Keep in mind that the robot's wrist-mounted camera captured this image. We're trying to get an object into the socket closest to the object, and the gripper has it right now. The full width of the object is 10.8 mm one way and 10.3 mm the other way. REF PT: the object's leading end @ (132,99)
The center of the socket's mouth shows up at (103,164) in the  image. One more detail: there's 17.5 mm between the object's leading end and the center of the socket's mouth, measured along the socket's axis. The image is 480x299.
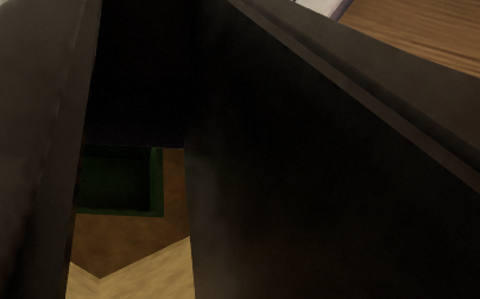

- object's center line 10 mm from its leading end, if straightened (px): (143,28)
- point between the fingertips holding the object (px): (136,4)
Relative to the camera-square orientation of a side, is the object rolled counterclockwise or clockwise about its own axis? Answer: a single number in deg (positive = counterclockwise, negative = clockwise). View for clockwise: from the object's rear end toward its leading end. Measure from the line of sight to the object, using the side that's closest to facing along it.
8
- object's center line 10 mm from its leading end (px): (143,31)
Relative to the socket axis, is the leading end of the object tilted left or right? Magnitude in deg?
0°
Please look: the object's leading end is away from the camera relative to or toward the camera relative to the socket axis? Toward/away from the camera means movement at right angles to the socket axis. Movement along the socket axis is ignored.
toward
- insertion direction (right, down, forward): [-0.11, 0.74, 0.67]
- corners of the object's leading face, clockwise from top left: (76,52), (188,59), (191,150), (71,143)
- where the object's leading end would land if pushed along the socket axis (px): (116,203)
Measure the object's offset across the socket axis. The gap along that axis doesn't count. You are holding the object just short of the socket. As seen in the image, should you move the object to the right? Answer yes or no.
No
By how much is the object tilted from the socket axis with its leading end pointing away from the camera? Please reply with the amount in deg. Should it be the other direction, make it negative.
2
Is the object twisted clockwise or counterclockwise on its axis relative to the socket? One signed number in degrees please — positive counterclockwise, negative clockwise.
0
